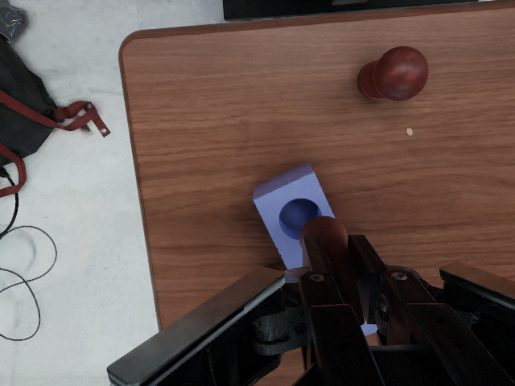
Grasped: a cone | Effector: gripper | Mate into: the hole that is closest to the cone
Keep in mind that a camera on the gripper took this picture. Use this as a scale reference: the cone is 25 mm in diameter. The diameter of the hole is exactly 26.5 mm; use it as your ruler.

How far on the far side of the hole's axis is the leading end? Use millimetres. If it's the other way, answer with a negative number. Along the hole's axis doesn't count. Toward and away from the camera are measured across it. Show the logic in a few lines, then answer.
Leading end at (322, 238), hole at (300, 219)
Gap along the axis ≈ 32.0 mm
Pushed straight in, it lands at (315, 220)
Its miss has a component of 5.6 px further from the camera
Scale that way ≈ 1.57 px/mm
Offset = 5.6 / 1.57 = 3.6 mm
Answer: 3.6
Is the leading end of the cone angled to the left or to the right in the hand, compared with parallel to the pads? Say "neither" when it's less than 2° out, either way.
neither
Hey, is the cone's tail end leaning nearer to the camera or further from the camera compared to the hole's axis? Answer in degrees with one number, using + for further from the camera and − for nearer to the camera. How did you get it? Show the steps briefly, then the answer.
Leading end at (322, 238)
50 mm back along its center line: (343, 284)
If it were straight, that would be at (341, 282)
The difference has a component of 2.2 px further from the camera
At about 2.33 px/mm, that's 2.2 / 2.33 = 0.9 mm
Its tail end leans asin(0.9 / 50) = 1° that way, so its leading end points nearer to the camera
Answer: 1
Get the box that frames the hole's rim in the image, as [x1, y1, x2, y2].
[278, 198, 322, 239]
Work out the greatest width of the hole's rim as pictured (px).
44 px
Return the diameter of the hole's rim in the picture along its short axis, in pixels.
41 px
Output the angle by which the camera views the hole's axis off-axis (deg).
18°
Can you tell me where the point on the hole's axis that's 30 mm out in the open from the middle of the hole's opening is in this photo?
(305, 236)
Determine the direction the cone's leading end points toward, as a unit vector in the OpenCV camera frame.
[0.01, -0.24, 0.97]
